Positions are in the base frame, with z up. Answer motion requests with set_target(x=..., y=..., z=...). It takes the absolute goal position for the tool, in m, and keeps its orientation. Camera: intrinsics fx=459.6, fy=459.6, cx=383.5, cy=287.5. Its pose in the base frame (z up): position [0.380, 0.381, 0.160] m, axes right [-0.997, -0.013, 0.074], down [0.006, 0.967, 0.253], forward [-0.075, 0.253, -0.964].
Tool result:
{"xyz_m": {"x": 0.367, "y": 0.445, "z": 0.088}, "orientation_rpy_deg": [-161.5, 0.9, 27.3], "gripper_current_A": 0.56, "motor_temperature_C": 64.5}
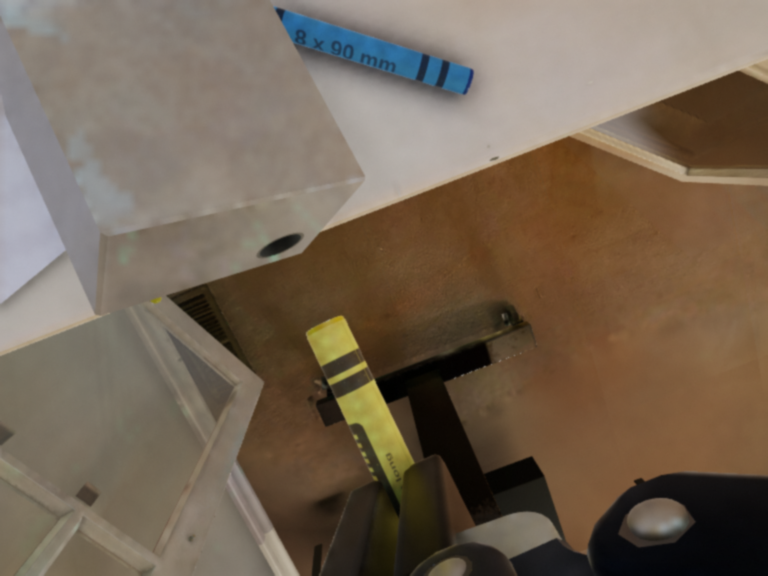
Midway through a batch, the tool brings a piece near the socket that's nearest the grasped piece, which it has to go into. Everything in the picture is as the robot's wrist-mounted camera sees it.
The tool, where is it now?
{"x": 0.367, "y": 0.445, "z": 0.088}

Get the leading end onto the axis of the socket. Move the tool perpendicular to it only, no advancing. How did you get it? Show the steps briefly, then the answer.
Now at {"x": 0.367, "y": 0.445, "z": 0.088}
Move by {"x": 0.001, "y": 0.002, "z": -0.004}
x: 0.367 + 0.001 = 0.368
y: 0.445 + 0.002 = 0.447
z: 0.088 - 0.004 = 0.084
So: set_target(x=0.368, y=0.447, z=0.084)
